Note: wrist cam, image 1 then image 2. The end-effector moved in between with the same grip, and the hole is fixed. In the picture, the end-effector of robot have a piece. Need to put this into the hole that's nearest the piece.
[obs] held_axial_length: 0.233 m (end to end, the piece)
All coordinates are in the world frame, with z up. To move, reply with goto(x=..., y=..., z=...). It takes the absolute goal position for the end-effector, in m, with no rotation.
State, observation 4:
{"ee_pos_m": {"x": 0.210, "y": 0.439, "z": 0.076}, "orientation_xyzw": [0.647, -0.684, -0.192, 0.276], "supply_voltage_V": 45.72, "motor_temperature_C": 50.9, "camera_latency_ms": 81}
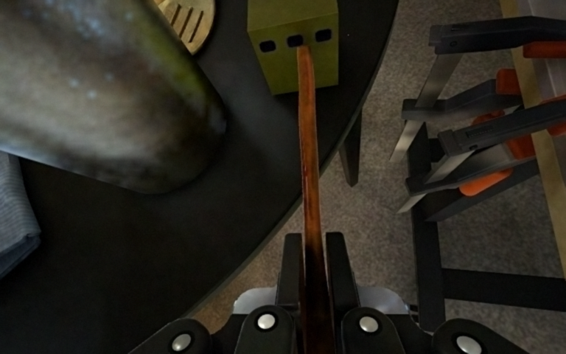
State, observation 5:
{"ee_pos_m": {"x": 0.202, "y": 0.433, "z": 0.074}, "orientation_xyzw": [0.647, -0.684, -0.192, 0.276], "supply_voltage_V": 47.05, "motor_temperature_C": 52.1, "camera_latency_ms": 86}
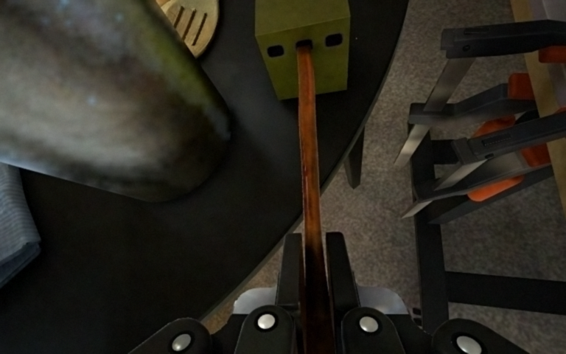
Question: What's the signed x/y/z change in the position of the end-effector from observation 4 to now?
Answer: {"x": -0.008, "y": -0.006, "z": -0.002}
